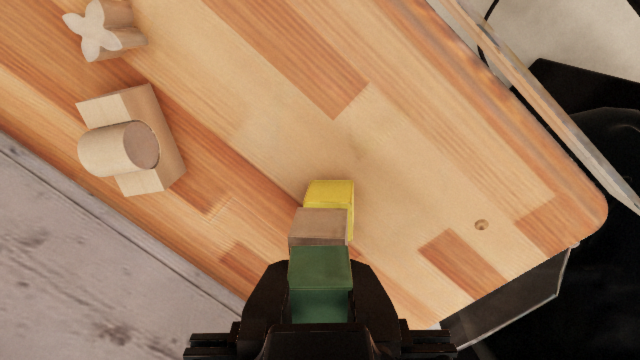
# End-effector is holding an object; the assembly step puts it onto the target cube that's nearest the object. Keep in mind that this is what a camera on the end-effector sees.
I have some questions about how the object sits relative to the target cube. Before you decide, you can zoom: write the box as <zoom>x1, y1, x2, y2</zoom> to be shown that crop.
<zoom>260, 210, 370, 320</zoom>
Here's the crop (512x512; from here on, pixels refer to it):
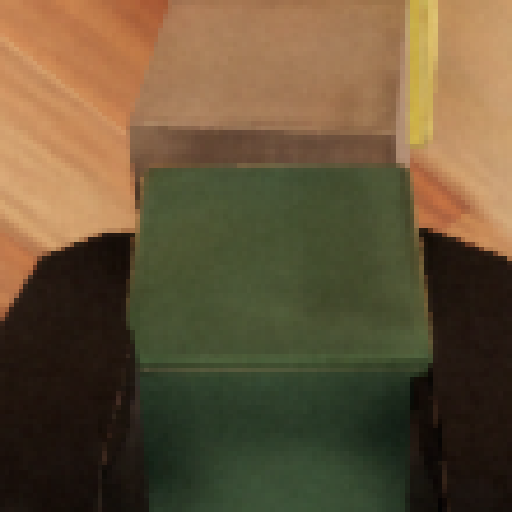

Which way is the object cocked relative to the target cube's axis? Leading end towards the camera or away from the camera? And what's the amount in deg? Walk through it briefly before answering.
If it were straight, the object would be seen about 42° from end-on
It's seen about 43° from end-on
Its rear end leans 43 - 42 = 1° away from the camera, so its leading end points towards the camera
Answer: Towards, 1°

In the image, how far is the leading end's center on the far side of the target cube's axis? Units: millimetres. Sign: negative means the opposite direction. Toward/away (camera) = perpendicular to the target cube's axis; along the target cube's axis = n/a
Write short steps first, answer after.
Leading end at [277, 262], target cube at [265, 234]
Gap along the axis ≈ 4.0 mm
Pushed straight on, it lands at [282, 238]
Its miss has a component of 0.5 px away from the camera
Scale that way ≈ 6.86 px/mm
Offset = 0.5 / 6.86 = 0.1 mm
Answer: 0.1

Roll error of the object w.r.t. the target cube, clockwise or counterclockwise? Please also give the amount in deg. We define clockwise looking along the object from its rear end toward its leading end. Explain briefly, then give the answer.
Across its leading end, its midline runs from [147, 263] to [407, 261]
Matched to the target cube, that would run from [148, 266] to [407, 258]
So it's rolled about 2° clockwise
Answer: Clockwise, 2°

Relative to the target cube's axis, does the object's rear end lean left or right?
Right
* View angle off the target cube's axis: 41°
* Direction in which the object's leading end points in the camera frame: [0.00, -0.47, 0.88]
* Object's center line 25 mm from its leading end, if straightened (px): [246, 438]
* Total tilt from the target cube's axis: 7°
